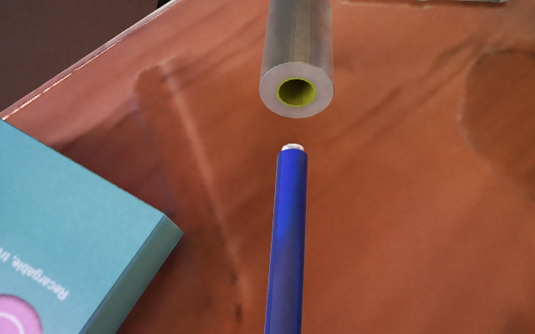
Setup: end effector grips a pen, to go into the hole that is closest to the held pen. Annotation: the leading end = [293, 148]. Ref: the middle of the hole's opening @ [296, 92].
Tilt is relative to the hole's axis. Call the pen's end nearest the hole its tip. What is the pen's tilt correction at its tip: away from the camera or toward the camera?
The tip needs 10° away from the camera.
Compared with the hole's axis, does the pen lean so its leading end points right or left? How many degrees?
right, 1°
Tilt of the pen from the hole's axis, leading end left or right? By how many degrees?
right, 1°
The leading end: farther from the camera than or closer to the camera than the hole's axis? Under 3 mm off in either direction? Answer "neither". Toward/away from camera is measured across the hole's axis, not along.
closer
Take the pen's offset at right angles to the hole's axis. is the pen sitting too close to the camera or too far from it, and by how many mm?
too close to the camera, 7.7 mm
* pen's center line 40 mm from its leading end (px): [285, 279]
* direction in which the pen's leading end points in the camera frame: [0.08, -0.89, 0.45]
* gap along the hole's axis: 33.2 mm
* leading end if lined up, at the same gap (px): [293, 163]
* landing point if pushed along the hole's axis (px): [296, 76]
